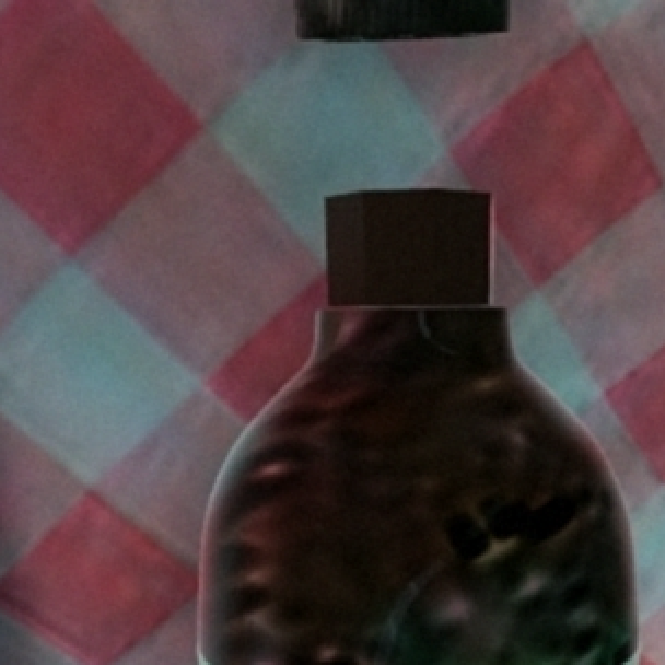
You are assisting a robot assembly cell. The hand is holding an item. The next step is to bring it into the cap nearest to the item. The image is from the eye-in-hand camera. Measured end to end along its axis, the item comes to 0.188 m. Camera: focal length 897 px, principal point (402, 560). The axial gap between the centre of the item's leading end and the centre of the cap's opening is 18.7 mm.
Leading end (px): (411, 198)
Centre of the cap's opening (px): (402, 38)
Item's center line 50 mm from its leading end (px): (415, 557)
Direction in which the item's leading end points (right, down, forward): [-0.02, -0.96, -0.28]
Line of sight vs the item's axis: 84°
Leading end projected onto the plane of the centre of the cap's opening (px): (406, 36)
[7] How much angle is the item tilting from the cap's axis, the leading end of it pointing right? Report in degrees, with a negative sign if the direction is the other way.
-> 1
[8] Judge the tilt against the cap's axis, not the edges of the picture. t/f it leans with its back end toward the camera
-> true
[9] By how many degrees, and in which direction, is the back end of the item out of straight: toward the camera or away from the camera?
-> 13°, toward the camera
